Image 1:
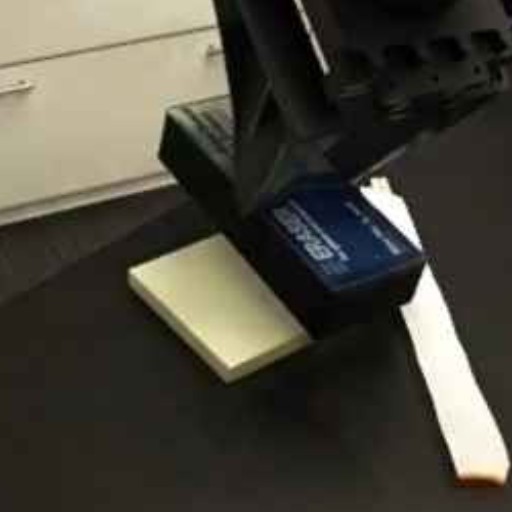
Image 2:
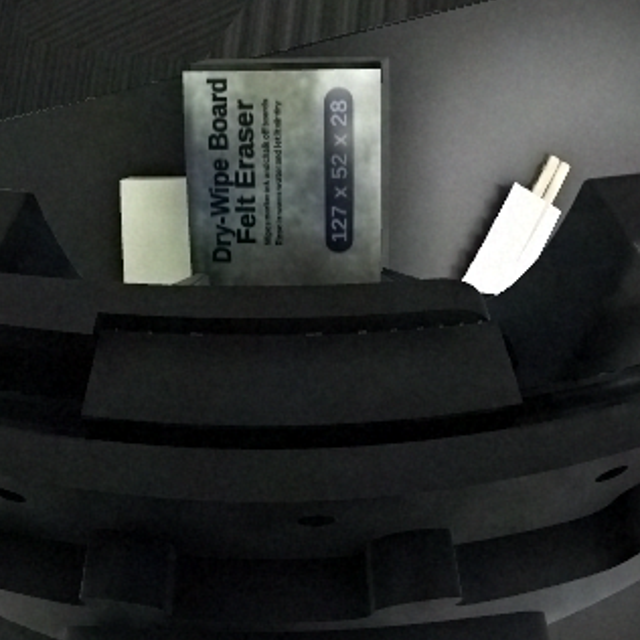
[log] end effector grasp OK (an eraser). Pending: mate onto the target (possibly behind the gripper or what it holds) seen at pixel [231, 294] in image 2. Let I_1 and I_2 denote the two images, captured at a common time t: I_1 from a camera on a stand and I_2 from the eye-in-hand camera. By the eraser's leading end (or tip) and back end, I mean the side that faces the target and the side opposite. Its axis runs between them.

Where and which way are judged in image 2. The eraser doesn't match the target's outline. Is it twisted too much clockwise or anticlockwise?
clockwise
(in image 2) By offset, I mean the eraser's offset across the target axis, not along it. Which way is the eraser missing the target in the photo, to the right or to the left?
It's missing it to the right.
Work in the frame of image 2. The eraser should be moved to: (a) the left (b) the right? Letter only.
a
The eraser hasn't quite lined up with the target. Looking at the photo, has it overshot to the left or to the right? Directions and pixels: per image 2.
It has overshot to the right.
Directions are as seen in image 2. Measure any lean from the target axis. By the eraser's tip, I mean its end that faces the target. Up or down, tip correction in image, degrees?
Down 10°
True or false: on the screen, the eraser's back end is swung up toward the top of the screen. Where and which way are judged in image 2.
False
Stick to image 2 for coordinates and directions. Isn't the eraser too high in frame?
Yes
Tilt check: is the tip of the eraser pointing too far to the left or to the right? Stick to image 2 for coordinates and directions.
left
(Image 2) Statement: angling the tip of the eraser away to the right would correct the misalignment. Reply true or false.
true
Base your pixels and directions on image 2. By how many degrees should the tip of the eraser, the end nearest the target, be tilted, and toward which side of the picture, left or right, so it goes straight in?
4° to the right
